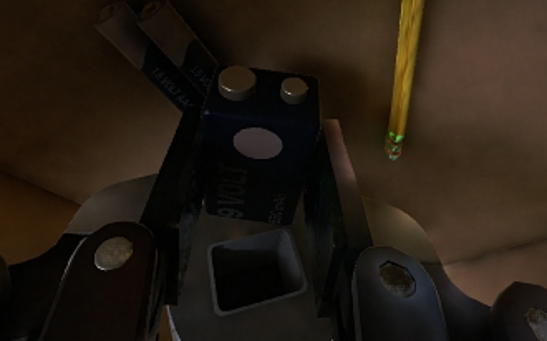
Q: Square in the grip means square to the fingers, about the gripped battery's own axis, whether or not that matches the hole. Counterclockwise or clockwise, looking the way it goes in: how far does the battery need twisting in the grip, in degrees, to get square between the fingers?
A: counterclockwise, 4 degrees
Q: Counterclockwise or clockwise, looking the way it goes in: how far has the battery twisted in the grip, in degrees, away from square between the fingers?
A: clockwise, 4 degrees
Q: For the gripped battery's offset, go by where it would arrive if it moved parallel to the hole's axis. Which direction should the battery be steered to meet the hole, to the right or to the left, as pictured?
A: It should be steered to the right.
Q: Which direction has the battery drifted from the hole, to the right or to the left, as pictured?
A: It has drifted to the left.
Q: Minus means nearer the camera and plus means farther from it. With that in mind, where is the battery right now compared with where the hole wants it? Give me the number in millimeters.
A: +8.1 mm
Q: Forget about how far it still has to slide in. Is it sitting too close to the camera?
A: No
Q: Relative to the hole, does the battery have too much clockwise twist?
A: Yes.
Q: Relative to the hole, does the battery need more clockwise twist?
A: No.
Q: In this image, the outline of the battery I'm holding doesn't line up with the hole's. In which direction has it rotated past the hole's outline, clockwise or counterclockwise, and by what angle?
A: Clockwise, 21°.
